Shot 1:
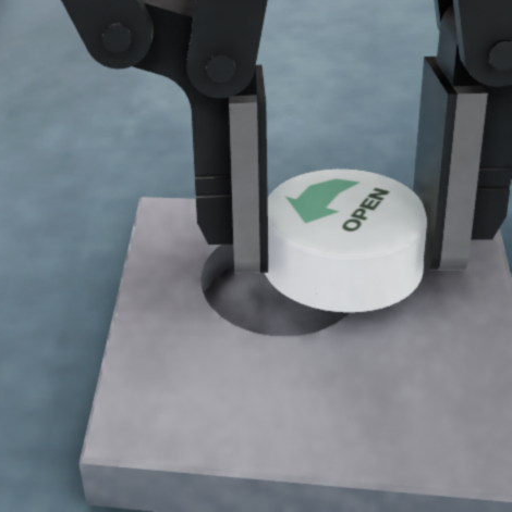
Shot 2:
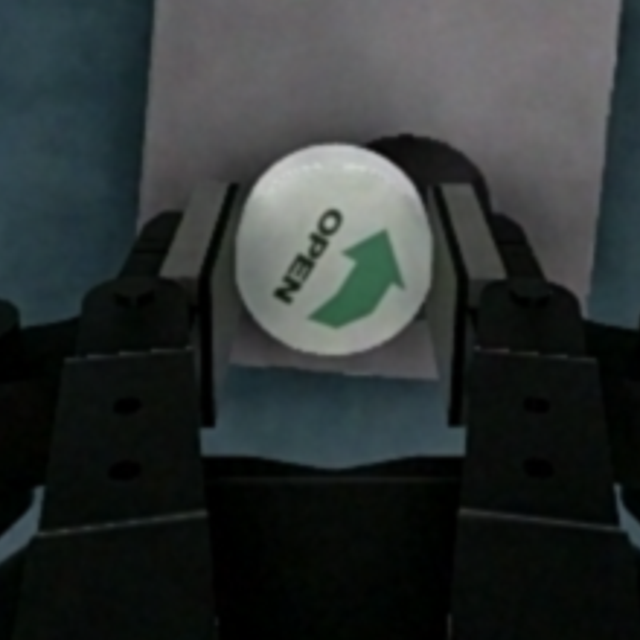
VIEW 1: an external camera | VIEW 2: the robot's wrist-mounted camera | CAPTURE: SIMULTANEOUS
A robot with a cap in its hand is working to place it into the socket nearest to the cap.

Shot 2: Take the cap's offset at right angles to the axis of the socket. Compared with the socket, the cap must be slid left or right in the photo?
Right

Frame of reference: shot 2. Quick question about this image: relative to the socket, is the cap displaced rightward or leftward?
It's displaced leftward.

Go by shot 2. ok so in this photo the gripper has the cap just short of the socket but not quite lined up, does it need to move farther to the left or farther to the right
farther to the right

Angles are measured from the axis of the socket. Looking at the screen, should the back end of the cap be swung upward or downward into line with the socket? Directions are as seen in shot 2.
upward

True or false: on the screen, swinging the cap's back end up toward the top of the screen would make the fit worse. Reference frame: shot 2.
False
